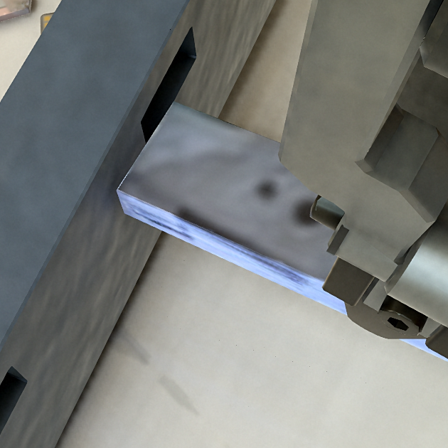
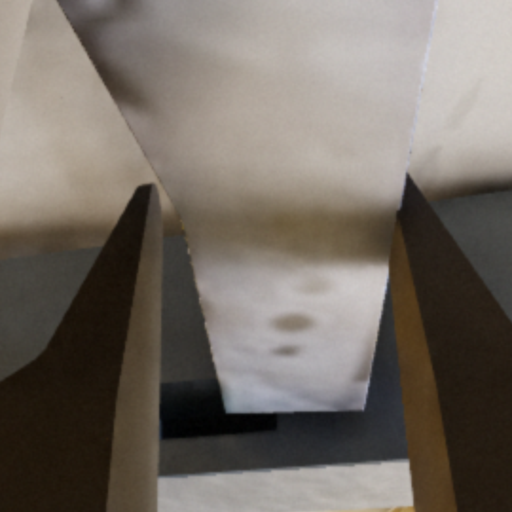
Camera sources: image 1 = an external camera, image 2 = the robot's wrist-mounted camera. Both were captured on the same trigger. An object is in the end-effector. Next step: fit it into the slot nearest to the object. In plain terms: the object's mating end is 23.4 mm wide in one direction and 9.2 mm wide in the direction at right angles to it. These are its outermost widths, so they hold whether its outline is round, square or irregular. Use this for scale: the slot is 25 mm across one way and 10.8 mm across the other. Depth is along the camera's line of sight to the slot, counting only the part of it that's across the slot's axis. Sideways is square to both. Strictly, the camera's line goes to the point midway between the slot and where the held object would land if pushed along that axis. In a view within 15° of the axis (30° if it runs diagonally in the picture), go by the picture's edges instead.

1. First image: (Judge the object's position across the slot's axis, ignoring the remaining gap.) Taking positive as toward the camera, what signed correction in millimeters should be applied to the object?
-6.9 mm
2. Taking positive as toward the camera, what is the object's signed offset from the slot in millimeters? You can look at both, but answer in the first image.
+6.9 mm
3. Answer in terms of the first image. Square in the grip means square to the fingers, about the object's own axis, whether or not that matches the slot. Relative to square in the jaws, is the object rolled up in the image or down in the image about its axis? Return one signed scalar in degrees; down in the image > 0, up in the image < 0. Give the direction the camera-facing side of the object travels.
-1
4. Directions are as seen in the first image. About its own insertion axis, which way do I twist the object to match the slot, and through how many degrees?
Counterclockwise, through 2 degrees.
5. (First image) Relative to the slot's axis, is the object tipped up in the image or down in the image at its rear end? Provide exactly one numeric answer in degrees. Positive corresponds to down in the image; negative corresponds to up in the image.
3
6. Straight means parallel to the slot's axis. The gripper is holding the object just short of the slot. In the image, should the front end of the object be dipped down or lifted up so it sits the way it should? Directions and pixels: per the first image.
down
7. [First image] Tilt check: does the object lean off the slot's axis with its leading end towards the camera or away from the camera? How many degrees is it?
away, 6°
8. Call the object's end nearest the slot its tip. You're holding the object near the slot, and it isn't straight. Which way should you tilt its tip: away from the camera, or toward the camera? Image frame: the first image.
toward
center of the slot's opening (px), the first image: (170,87)
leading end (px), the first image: (147,155)
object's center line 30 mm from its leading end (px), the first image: (286,210)
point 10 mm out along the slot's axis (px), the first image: (215,101)
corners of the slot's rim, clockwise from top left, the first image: (192,23), (196,57), (147,151), (140,121)
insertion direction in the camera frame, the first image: [-0.90, -0.34, 0.29]
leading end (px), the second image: (292,388)
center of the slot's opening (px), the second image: (204,407)
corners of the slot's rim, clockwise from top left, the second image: (137,385), (274,372), (277,430), (134,442)
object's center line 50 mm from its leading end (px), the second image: (274,227)
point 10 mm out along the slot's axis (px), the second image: (190,383)
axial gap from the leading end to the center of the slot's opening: 0.0022 m
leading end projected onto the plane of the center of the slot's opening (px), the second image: (294,393)
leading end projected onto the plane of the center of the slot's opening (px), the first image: (138,152)
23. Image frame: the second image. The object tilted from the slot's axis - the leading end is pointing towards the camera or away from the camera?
away
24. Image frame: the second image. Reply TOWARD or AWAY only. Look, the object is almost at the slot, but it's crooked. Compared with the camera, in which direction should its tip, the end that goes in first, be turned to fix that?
TOWARD
